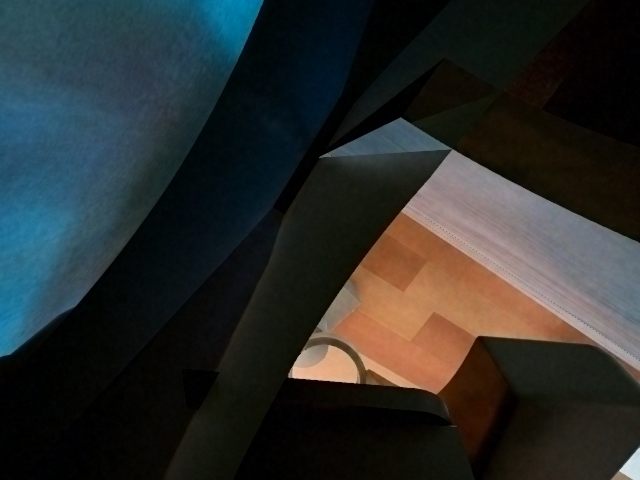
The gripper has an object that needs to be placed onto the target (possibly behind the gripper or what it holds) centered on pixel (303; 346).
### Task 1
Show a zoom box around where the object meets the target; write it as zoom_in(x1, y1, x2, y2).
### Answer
zoom_in(270, 290, 420, 440)
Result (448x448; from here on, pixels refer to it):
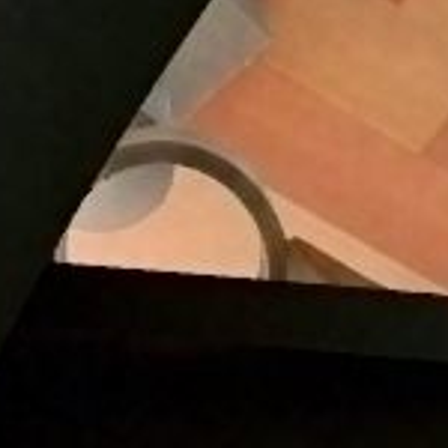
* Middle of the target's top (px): (99, 168)
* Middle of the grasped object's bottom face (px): (163, 247)
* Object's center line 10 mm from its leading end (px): (162, 265)
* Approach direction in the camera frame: [-0.03, -0.25, 0.97]
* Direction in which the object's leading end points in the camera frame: [0.03, 0.14, 0.99]
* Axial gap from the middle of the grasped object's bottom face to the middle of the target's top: 19 mm
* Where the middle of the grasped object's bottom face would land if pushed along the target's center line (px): (159, 180)

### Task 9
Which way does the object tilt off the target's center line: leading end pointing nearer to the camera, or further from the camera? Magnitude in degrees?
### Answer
Further, 22.2°

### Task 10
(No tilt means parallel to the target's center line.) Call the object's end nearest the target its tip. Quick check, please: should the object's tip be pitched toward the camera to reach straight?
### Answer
Yes

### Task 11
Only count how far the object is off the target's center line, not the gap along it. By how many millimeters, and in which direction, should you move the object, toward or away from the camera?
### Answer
3 mm toward the camera

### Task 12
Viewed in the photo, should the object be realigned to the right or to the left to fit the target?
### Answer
Left

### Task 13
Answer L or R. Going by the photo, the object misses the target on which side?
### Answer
R
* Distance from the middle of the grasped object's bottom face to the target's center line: 12 mm
